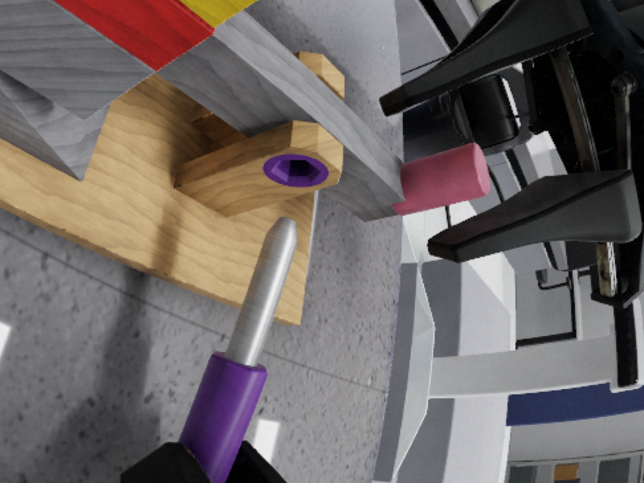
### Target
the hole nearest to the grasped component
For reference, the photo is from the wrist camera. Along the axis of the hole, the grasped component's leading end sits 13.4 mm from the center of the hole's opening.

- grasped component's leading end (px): (287, 218)
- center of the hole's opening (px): (295, 170)
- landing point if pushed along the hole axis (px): (293, 171)
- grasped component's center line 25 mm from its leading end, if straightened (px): (273, 319)
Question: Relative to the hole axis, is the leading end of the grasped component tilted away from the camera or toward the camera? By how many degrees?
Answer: 13° toward
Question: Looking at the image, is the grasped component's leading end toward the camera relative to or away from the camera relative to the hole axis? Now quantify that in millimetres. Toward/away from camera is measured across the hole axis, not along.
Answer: 0 mm
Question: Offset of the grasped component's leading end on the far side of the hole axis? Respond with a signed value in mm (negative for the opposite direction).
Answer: 0
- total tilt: 16°
